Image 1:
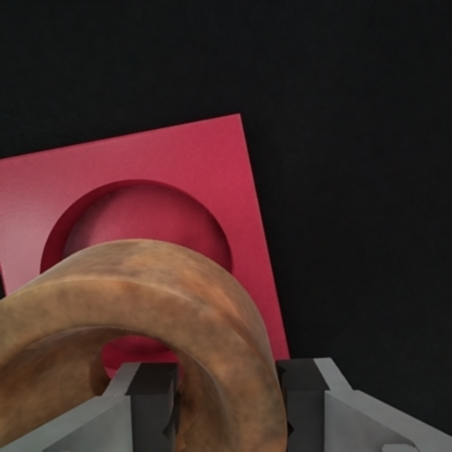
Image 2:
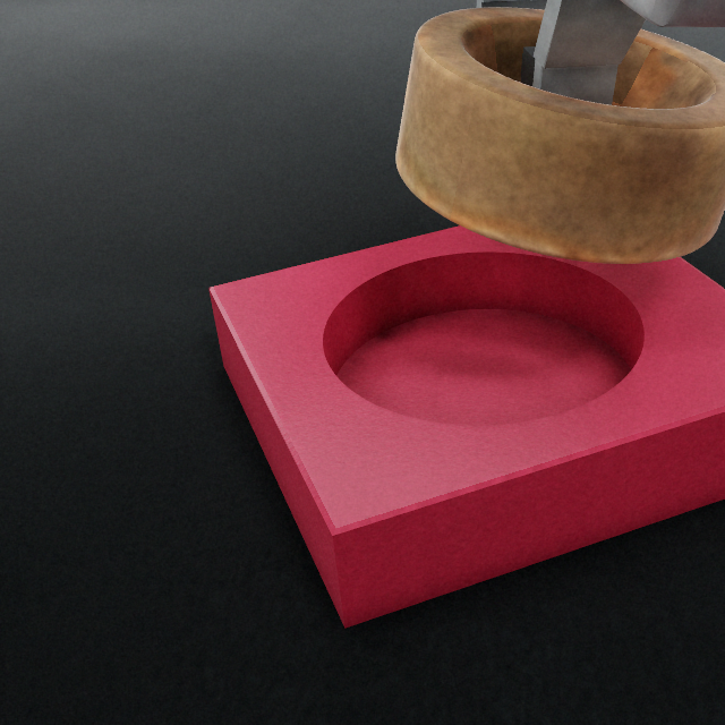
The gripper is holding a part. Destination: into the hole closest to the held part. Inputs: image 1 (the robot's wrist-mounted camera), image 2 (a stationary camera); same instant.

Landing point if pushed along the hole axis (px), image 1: (161, 327)
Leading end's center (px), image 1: (145, 358)
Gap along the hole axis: 30.9 mm
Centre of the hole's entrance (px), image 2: (480, 327)
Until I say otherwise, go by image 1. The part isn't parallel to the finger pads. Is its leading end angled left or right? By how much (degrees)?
Hard to tell from this view: probably between 33 degrees left and 23 degrees right. I'd look again from closer, or from another side.
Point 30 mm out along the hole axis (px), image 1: (115, 290)
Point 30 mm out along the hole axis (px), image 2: (478, 218)
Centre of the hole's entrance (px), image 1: (138, 275)
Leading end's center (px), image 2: (554, 186)
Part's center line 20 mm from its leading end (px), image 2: (575, 107)
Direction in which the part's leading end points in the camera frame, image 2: [-0.13, 0.82, 0.56]
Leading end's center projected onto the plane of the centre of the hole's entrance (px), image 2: (551, 296)
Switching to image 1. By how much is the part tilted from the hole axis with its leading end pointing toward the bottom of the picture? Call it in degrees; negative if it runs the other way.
-12
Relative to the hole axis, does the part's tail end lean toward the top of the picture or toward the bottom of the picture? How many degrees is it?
Down, 12 degrees
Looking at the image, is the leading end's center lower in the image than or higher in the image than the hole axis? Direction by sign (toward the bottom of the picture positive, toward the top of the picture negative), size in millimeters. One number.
21.1
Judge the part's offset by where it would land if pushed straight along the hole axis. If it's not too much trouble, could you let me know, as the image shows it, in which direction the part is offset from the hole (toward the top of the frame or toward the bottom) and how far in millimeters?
Toward the bottom of the frame, 21.1 mm
